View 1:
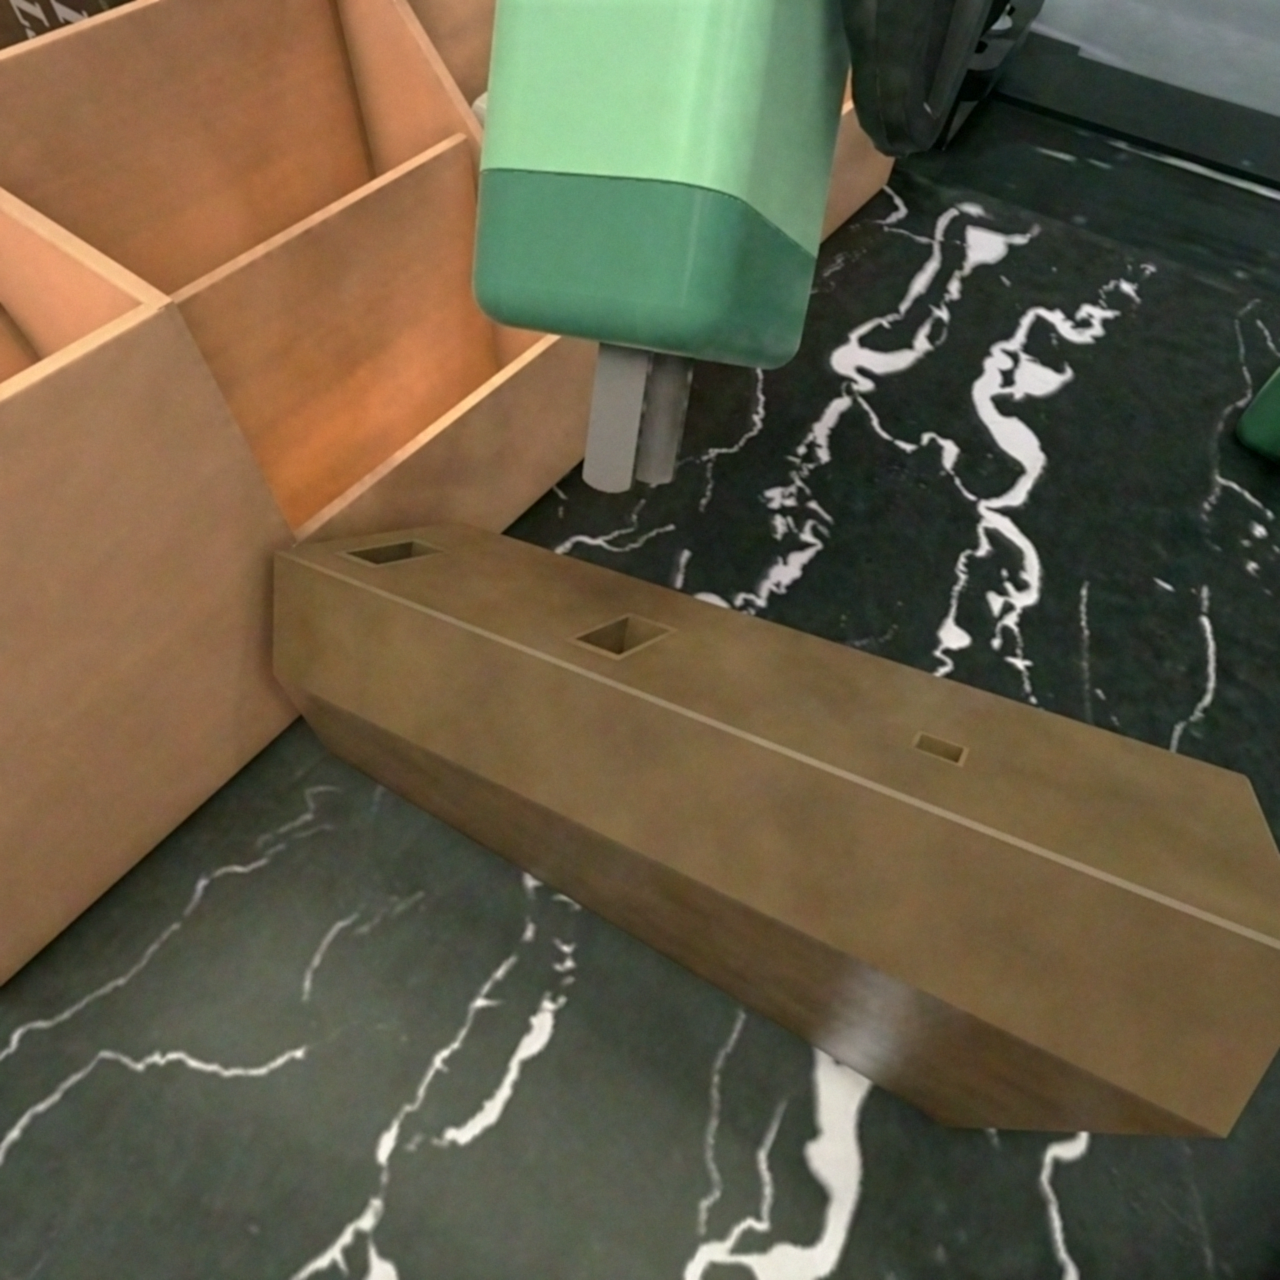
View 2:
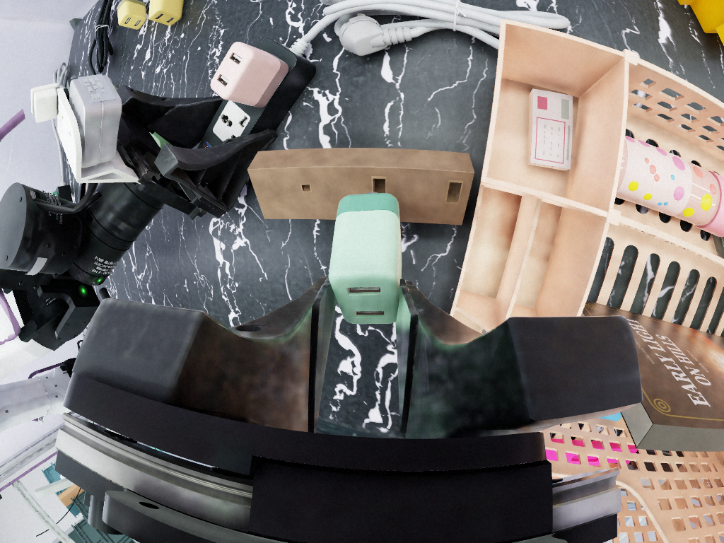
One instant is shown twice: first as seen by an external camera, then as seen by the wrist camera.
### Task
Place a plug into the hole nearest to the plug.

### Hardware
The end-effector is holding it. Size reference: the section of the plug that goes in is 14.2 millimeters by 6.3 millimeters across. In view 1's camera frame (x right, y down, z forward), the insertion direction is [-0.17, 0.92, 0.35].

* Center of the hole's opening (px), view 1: [624, 634]
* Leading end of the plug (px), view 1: [630, 486]
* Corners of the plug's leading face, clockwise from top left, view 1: [580, 486], [631, 477], [674, 487], [628, 497]
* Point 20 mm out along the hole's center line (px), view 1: [648, 496]
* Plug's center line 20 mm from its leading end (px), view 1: [654, 313]
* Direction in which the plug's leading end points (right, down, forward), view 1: [-0.15, 0.93, 0.33]
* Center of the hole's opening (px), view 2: [379, 188]
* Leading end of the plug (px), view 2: [373, 202]
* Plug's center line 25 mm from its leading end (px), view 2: [371, 237]
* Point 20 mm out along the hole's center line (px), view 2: [377, 211]
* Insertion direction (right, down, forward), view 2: [0.09, -0.80, 0.59]
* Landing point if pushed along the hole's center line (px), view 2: [376, 177]
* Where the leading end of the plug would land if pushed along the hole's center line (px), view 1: [602, 652]

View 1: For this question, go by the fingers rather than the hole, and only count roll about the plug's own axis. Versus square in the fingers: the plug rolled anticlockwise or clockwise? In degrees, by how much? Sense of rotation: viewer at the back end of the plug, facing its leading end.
6° anticlockwise

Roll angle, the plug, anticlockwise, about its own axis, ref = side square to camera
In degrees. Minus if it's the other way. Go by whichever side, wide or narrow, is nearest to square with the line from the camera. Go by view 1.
-24

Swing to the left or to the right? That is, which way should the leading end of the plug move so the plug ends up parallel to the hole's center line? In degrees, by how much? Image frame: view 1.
1° left

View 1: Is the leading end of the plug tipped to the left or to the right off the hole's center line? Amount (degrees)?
1° right

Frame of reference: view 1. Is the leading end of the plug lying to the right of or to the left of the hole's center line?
Left

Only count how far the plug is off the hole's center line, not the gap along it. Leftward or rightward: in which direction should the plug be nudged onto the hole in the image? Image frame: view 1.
Rightward

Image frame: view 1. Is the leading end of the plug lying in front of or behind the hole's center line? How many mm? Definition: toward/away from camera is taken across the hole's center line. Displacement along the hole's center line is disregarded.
8 mm in front

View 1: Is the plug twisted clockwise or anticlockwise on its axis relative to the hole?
Anticlockwise

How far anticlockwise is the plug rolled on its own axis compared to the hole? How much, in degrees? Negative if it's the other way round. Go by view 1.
5
